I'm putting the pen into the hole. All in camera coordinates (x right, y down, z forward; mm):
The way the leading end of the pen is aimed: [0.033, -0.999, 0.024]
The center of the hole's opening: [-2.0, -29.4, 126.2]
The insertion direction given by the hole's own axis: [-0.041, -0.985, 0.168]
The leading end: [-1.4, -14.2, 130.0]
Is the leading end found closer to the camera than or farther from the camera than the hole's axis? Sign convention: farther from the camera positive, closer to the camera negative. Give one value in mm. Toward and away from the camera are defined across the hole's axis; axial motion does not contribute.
+6.2
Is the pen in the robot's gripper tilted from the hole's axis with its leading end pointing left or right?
Right
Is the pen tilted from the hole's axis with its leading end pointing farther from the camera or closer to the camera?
Closer
